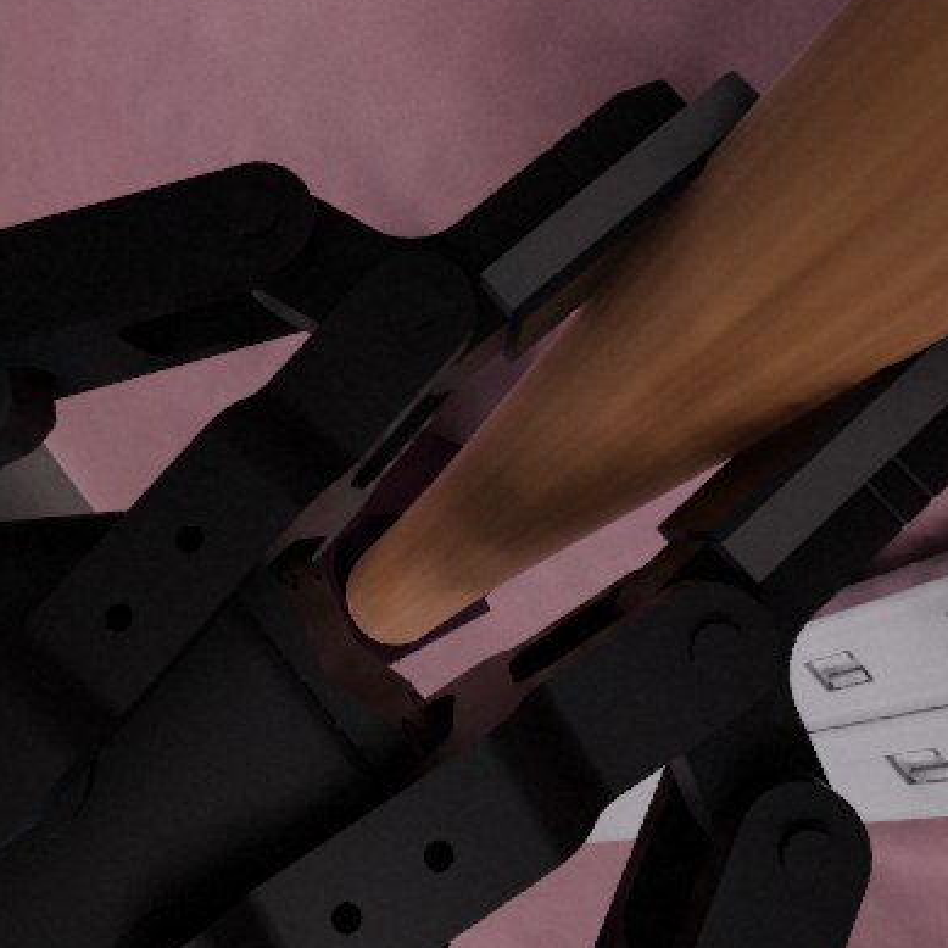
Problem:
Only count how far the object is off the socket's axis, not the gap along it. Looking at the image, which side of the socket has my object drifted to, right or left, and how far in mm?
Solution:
Right, 2.0 mm
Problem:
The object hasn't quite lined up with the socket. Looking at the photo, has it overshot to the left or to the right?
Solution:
It has overshot to the right.
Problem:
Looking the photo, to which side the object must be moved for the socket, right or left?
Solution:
Left
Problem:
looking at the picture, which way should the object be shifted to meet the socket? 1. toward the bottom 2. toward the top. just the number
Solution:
2
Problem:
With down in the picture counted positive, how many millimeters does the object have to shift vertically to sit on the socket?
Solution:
-9.4 mm
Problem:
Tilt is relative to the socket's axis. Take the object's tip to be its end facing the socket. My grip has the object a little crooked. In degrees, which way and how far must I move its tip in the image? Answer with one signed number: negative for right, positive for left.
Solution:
-5°
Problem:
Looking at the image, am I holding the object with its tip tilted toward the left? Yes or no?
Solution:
Yes
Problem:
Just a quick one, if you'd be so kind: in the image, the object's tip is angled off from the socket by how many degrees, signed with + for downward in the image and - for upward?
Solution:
+5°
